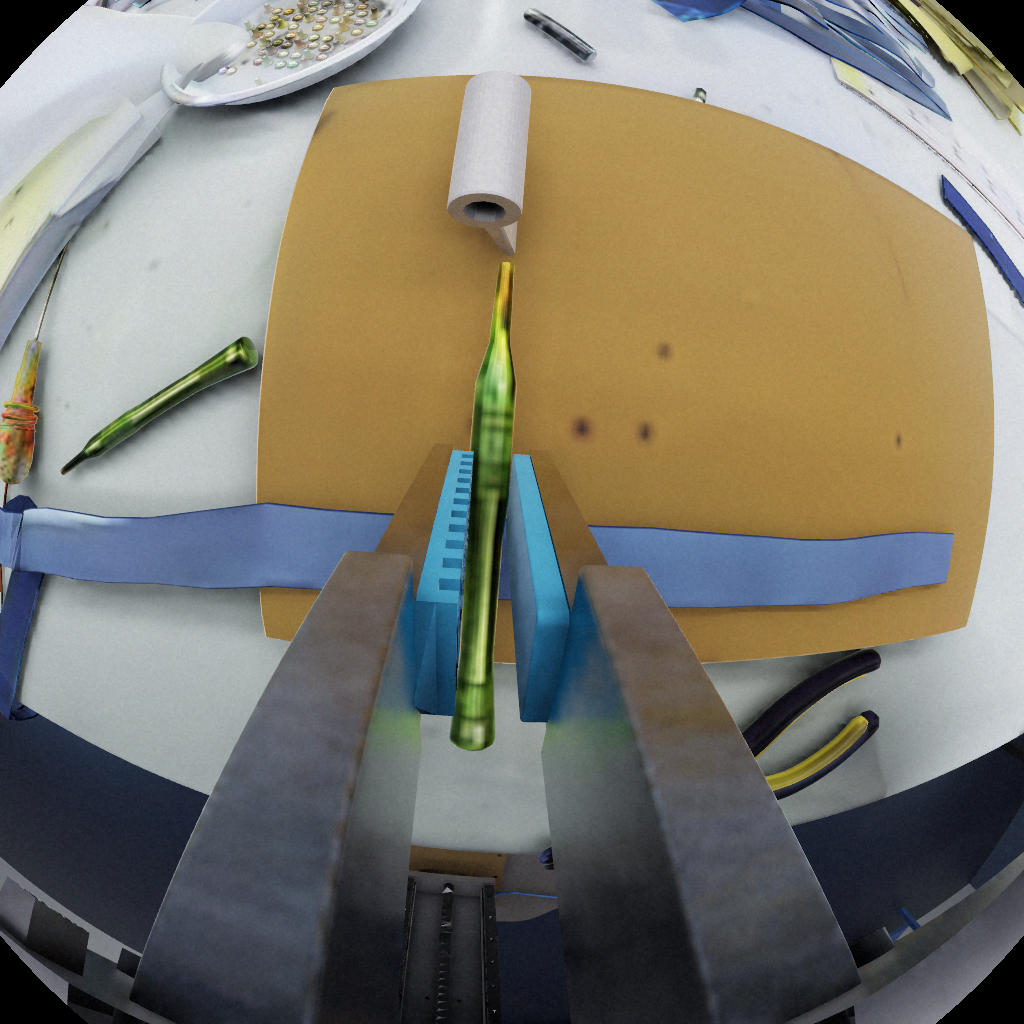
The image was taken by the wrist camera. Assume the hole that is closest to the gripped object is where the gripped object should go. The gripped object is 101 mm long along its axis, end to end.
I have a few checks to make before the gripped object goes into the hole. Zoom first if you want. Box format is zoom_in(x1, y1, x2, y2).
zoom_in(400, 130, 650, 380)
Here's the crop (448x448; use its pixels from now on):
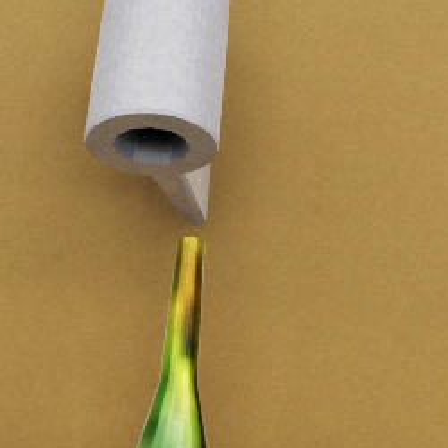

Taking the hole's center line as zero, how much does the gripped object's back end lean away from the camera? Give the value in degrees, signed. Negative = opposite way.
-1
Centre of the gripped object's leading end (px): [191, 242]
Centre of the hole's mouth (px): [151, 146]
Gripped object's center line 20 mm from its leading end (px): [176, 409]
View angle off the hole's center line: 60°
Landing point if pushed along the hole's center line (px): [198, 148]
